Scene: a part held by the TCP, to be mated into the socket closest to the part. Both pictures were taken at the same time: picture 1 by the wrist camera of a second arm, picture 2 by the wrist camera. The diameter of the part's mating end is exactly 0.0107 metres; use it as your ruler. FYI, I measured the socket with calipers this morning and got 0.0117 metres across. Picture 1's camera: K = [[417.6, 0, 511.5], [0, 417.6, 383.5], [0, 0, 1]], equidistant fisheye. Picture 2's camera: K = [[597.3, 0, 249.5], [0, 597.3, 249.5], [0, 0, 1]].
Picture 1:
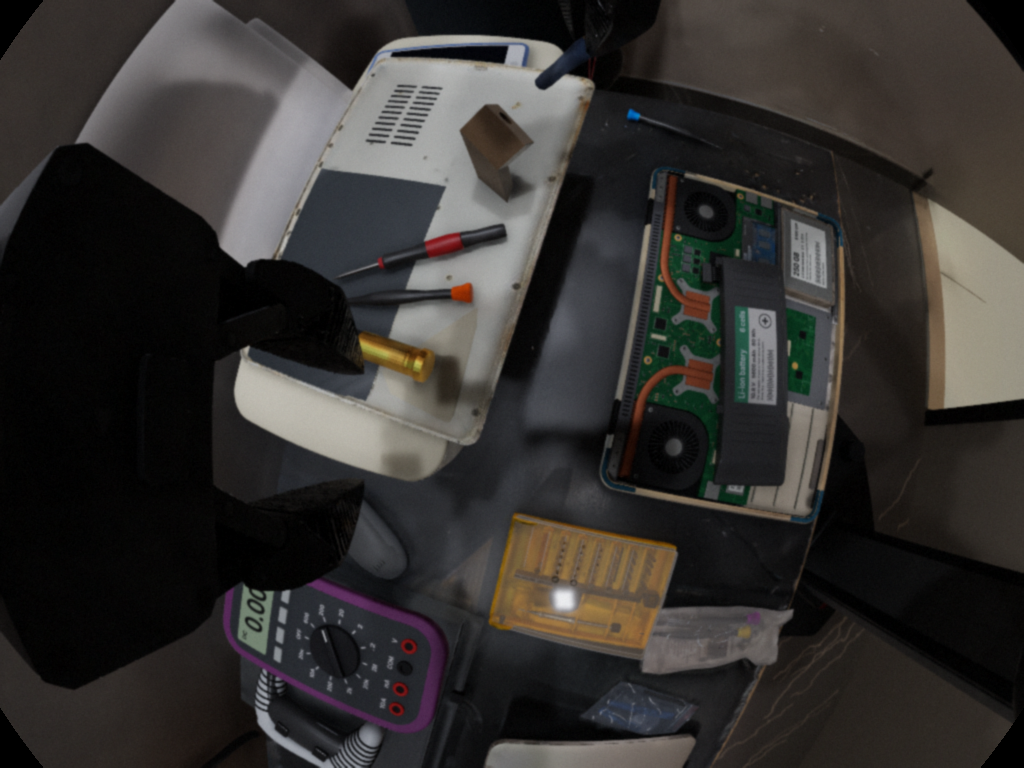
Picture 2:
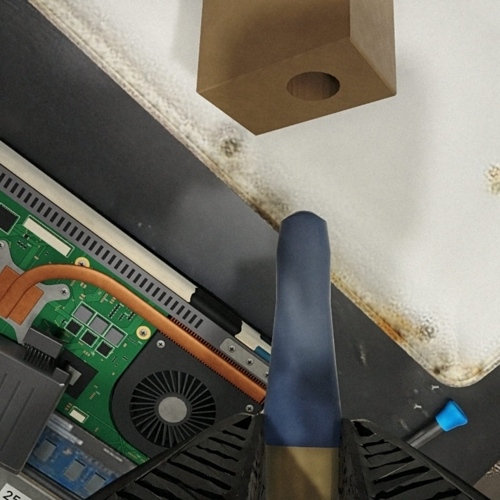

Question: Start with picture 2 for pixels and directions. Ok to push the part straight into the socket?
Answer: Not yet. Move the part 1.7 mm to the right and 3.9 mm further from the camera. Then guide it straight in.
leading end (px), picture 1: [537, 87]
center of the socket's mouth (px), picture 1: [505, 118]
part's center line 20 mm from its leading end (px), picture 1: [560, 67]
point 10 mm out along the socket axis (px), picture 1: [516, 108]
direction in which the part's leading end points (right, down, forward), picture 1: [-0.70, 0.42, 0.58]
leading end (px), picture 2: [303, 214]
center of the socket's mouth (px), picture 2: [313, 86]
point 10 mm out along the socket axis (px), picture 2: [312, 127]
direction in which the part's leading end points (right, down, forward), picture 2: [0.03, -0.96, 0.28]
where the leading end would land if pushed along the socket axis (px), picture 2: [305, 77]
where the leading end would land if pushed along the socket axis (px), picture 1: [503, 117]
